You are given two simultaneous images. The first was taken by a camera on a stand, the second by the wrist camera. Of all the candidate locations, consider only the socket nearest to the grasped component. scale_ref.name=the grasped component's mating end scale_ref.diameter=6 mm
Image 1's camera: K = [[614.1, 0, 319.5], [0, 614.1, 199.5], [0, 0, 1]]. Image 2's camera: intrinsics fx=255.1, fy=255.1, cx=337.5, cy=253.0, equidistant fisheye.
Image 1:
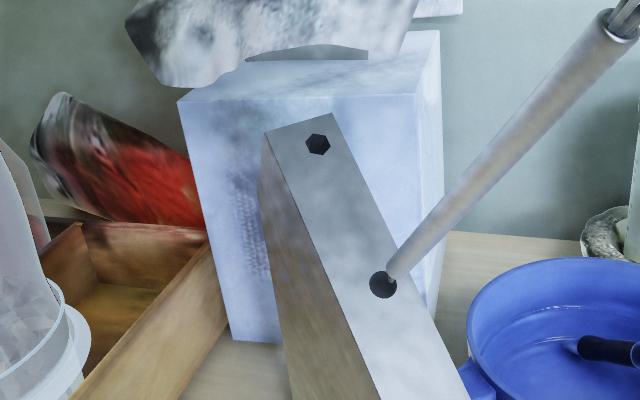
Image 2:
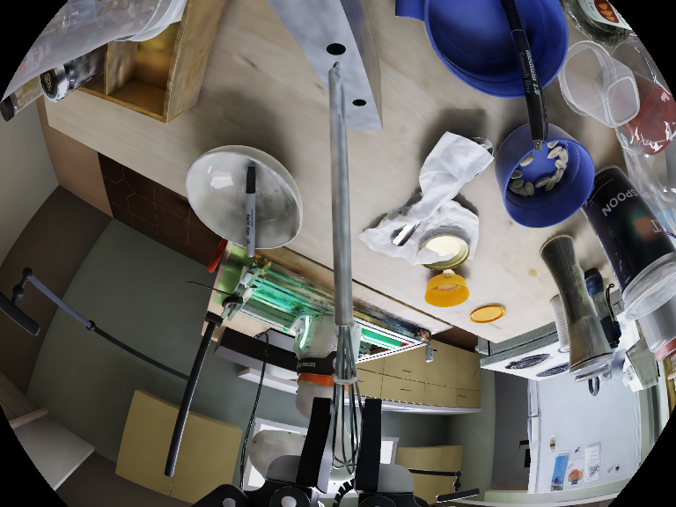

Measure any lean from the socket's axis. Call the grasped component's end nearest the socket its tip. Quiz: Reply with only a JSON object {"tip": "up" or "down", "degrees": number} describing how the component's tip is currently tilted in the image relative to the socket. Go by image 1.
{"tip": "down", "degrees": 2}

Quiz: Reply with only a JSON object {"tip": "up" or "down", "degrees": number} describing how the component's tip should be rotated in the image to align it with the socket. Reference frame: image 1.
{"tip": "up", "degrees": 2}

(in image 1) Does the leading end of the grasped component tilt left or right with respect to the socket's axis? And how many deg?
3° left

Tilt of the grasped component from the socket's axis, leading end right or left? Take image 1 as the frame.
left

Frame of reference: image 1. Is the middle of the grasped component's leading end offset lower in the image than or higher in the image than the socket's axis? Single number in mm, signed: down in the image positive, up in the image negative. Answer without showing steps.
-0.1
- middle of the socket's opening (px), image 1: [383, 284]
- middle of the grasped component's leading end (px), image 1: [390, 275]
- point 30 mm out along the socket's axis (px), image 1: [412, 249]
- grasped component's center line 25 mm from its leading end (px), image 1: [421, 241]
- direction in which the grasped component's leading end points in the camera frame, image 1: [-0.19, 0.43, 0.88]
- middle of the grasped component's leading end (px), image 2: [335, 62]
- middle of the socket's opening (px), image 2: [336, 49]
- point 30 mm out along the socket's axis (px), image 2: [334, 105]
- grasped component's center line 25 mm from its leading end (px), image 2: [337, 111]
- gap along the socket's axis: 8.3 mm
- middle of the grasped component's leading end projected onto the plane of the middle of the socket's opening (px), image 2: [336, 49]
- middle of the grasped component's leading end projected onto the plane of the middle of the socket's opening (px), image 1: [383, 284]
